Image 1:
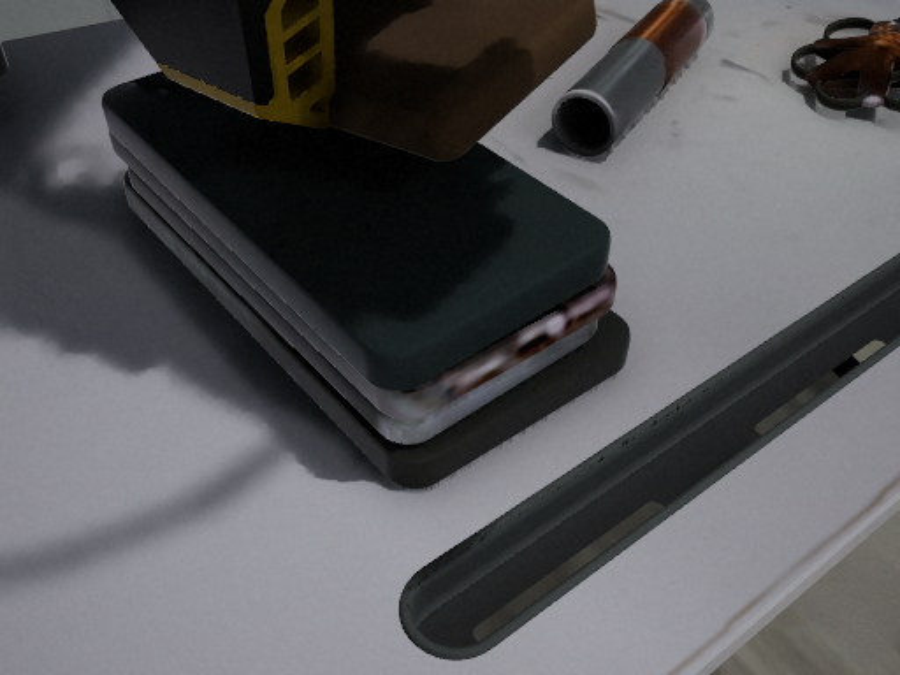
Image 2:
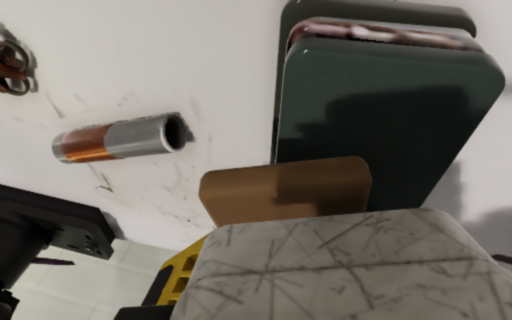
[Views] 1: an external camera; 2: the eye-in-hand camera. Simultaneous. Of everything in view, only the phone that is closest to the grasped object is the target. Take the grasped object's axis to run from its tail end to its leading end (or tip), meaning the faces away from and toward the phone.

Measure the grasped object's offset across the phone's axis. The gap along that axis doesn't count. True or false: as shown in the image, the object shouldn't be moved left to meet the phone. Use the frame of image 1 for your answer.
False

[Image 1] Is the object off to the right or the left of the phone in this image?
The right

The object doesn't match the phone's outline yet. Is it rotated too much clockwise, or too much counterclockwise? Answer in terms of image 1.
It's rotated too much counterclockwise.

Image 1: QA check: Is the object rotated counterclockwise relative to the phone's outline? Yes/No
Yes

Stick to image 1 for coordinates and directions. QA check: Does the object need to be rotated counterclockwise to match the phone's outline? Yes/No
No

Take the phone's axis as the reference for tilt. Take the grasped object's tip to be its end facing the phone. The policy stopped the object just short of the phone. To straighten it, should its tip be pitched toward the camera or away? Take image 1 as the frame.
Its tip should be pitched toward the camera.

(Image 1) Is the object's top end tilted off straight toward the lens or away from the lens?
Toward the lens, 3 degrees.

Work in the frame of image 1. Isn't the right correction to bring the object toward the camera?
Yes

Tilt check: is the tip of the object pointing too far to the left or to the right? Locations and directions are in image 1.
right

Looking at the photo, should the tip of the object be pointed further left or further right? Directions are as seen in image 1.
It should be pointed further left.

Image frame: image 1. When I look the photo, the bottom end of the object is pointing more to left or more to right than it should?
right
